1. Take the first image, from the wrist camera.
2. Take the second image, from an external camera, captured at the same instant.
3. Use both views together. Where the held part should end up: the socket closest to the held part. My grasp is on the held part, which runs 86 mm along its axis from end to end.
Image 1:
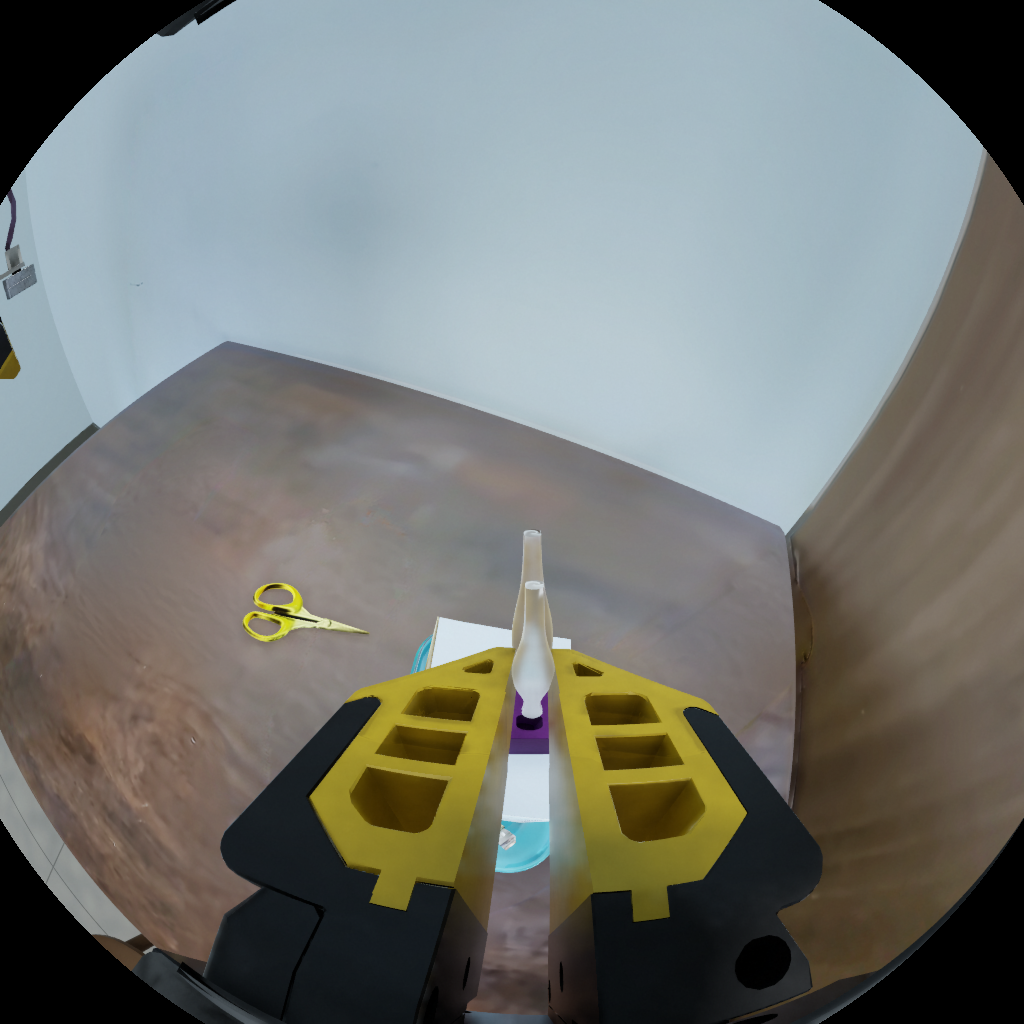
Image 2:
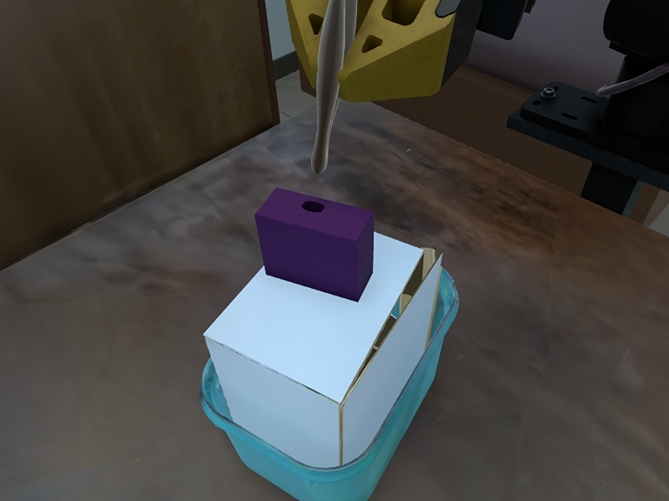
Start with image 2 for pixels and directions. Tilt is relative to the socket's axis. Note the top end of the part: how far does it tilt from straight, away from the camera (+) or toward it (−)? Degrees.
-5°
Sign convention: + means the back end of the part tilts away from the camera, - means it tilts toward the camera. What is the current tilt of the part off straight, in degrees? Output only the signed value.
-5
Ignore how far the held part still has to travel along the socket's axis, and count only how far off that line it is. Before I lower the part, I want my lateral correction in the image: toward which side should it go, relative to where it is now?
The left.
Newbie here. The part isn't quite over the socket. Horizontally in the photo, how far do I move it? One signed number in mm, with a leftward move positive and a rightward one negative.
+3 mm
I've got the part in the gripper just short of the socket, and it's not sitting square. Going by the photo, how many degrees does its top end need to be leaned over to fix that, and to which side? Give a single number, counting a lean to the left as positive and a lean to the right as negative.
10°
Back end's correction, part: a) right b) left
b
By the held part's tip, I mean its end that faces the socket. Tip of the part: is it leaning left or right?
Left.
